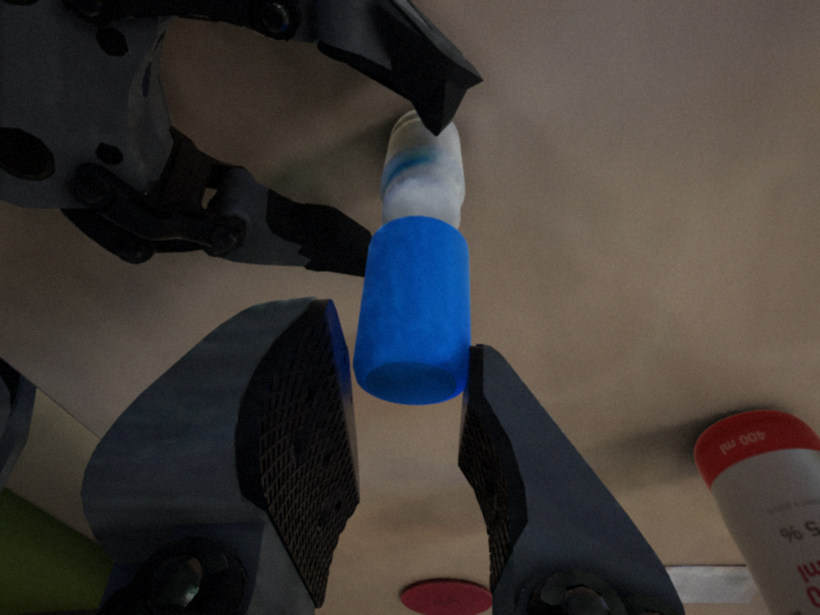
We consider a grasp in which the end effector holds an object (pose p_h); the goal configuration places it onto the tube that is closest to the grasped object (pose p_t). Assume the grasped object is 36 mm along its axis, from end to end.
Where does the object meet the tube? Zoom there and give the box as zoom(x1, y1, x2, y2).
zoom(250, 140, 540, 430)
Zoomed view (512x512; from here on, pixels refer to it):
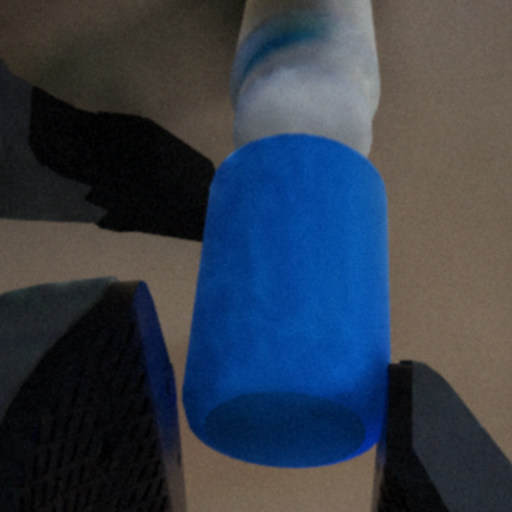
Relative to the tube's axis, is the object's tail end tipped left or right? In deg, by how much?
0°
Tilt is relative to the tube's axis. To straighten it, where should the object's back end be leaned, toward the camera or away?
It should be leaned toward the camera.
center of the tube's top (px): (301, 140)
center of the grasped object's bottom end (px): (298, 200)
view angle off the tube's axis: 28°
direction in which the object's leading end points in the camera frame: [0.05, -0.80, 0.60]
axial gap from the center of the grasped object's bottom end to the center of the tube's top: 16.8 mm
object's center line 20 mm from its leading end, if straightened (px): (293, 289)
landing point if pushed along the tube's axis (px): (301, 142)
